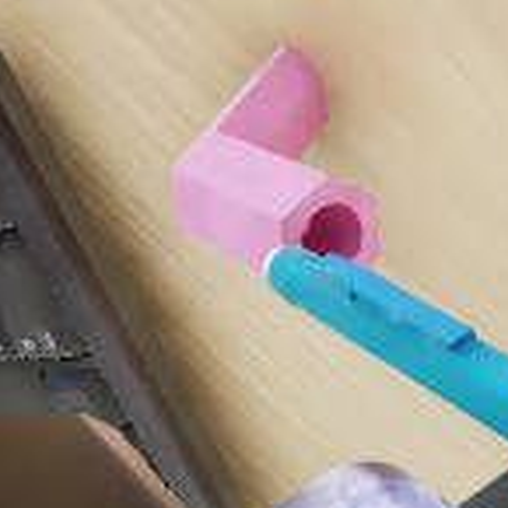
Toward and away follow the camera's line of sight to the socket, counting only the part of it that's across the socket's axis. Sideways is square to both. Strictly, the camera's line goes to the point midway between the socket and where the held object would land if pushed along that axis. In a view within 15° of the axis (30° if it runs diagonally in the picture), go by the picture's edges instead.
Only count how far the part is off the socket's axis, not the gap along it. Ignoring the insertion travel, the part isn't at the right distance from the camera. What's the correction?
Move it farther from the camera.
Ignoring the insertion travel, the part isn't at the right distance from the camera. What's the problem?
It's too close to the camera.
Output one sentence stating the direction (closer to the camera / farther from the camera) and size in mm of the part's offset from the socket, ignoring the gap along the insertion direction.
The part is 7.3 mm closer to the camera.
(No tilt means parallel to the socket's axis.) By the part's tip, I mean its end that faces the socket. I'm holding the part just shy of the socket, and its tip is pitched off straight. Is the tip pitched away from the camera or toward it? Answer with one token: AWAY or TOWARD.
AWAY
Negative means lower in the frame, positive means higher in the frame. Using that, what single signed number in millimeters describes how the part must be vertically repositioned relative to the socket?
+7.2 mm
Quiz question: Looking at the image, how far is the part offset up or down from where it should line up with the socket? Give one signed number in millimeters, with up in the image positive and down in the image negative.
-7.2 mm
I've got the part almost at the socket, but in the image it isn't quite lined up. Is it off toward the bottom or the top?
bottom
